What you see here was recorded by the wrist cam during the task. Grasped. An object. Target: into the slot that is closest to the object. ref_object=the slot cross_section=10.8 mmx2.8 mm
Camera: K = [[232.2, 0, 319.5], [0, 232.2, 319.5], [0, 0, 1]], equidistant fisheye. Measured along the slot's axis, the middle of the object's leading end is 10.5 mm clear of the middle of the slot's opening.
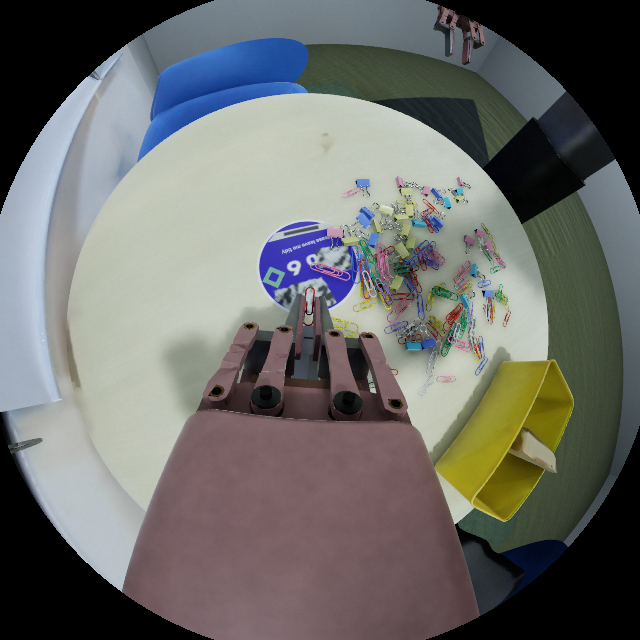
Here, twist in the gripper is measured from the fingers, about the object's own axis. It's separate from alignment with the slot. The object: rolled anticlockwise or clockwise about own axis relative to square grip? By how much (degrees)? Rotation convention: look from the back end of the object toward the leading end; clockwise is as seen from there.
Can't tell exactly from this view: probably between 28.0 degrees clockwise and 13.0 degrees anticlockwise. A closer look or another angle would help.
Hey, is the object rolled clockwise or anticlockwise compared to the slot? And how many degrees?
Can't tell exactly from this view: probably between 22.0 degrees clockwise and 20.0 degrees anticlockwise. A closer look or another angle would help.
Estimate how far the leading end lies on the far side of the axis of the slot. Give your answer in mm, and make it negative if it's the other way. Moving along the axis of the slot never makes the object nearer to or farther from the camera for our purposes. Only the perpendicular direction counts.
+1.6
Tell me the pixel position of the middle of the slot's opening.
[310, 338]
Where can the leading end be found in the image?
[307, 325]
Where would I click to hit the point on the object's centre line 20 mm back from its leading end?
[310, 303]
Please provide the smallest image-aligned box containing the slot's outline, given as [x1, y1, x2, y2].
[303, 336, 316, 339]
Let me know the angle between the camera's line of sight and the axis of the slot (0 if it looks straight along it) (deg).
58.4 degrees
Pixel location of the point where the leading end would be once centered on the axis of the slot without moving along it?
[311, 327]
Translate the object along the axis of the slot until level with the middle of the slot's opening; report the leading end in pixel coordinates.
[306, 336]
